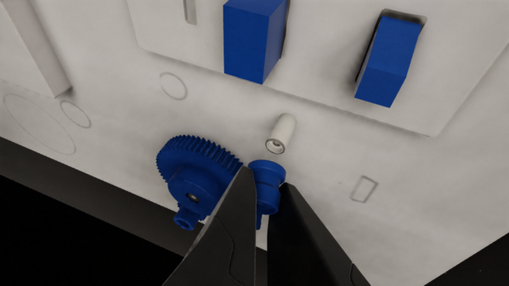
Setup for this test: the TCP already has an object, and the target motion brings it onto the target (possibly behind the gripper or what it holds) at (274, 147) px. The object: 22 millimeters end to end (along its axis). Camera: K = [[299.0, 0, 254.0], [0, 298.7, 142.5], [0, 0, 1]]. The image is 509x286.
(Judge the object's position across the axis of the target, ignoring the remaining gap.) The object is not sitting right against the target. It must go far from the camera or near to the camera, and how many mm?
Far from the camera, by 2 mm.
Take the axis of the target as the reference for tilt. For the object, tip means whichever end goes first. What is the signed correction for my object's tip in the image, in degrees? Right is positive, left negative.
13°
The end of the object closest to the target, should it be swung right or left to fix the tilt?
It should be swung right.
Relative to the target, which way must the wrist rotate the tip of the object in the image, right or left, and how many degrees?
Right, 13 degrees
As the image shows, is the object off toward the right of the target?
Yes
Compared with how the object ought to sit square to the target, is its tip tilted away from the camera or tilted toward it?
Toward it
